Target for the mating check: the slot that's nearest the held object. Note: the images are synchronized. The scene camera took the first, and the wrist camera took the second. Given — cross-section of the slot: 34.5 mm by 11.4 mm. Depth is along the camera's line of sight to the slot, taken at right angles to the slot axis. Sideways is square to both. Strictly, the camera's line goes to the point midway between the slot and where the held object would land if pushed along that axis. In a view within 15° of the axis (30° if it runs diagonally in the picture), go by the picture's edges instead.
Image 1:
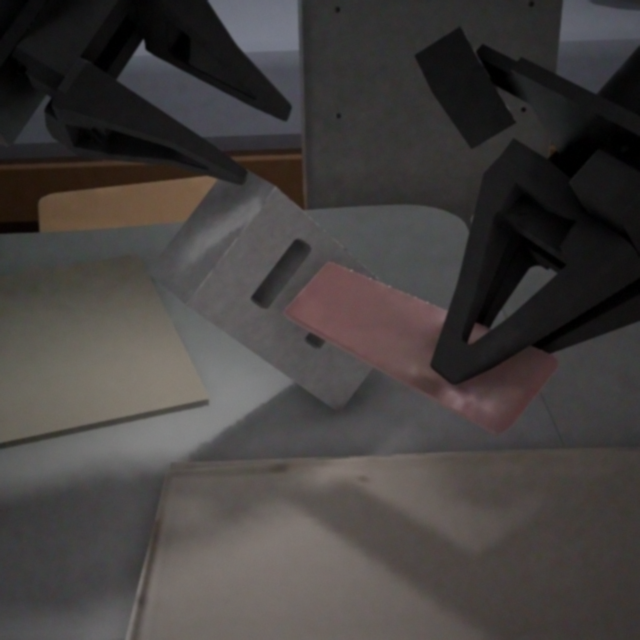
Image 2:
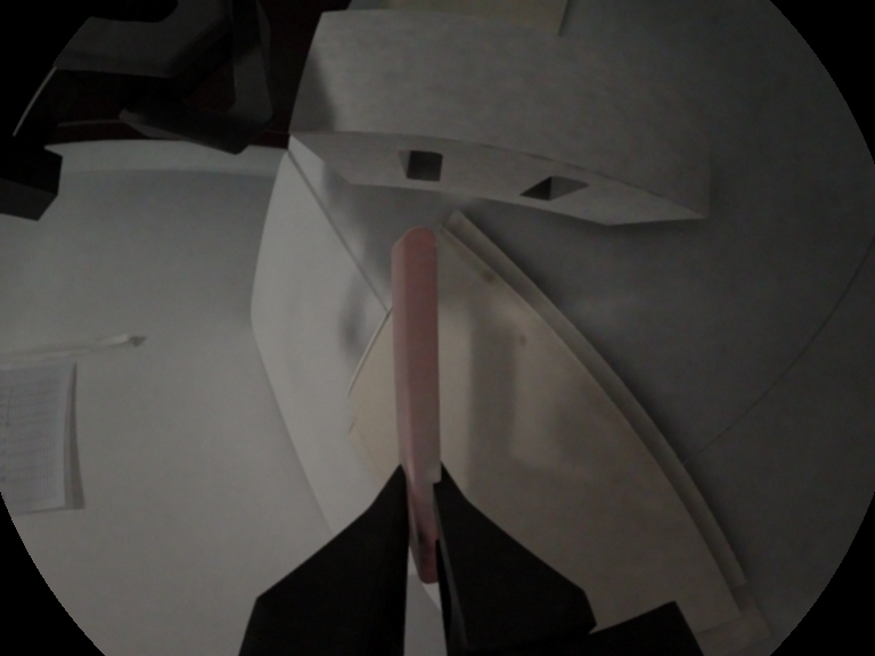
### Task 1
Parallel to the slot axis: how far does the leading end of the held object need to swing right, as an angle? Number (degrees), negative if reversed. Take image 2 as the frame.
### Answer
7
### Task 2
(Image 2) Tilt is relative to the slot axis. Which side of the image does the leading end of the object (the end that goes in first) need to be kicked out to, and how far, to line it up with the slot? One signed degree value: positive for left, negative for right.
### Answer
-7°
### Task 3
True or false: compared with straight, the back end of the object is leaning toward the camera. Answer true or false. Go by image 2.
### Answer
true
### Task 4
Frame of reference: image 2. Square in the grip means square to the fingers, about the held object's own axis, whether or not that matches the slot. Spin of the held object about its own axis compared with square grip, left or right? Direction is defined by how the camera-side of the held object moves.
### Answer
right
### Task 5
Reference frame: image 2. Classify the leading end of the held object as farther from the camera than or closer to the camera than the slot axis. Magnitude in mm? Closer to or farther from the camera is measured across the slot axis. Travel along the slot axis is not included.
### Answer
closer, 0.5 mm
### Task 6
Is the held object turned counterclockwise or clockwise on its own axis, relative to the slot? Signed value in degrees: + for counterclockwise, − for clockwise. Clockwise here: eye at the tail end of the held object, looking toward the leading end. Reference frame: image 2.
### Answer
-13
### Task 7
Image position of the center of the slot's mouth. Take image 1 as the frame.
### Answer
(281, 273)
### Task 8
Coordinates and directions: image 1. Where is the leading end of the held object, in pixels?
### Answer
(306, 289)
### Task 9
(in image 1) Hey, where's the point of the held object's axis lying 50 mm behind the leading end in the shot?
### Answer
(394, 332)
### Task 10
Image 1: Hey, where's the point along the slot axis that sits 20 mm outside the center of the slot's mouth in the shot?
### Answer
(306, 290)
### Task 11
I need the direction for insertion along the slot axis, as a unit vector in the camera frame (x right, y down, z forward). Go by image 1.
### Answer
[-0.55, -0.39, 0.74]
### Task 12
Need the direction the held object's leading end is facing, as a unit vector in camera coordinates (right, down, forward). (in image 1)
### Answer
[-0.69, -0.35, 0.63]
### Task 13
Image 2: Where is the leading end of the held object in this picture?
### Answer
(410, 233)
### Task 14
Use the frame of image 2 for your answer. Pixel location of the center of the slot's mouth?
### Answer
(421, 168)
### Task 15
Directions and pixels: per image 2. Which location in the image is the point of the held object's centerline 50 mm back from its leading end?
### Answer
(413, 402)
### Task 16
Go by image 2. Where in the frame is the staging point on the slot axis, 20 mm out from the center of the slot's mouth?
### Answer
(413, 234)
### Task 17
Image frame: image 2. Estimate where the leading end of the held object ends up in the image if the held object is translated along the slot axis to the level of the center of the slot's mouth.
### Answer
(419, 167)
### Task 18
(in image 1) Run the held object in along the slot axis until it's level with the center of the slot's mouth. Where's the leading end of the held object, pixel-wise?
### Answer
(281, 271)
